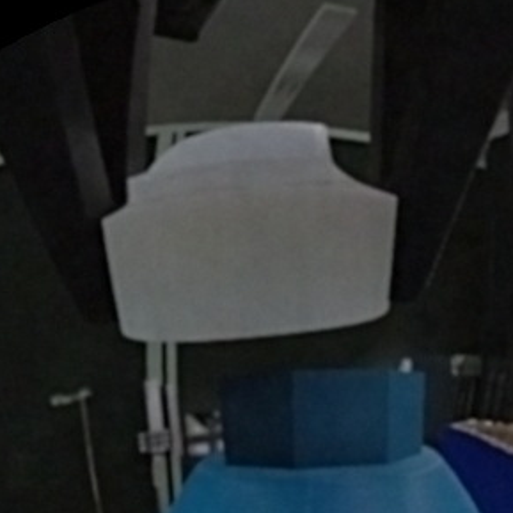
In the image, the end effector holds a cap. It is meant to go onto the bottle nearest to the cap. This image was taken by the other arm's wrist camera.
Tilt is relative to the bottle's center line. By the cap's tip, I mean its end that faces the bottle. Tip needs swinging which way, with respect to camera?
Toward the camera.

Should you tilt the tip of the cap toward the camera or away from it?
toward

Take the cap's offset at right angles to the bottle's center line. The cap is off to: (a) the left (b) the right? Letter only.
a

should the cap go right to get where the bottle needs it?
yes
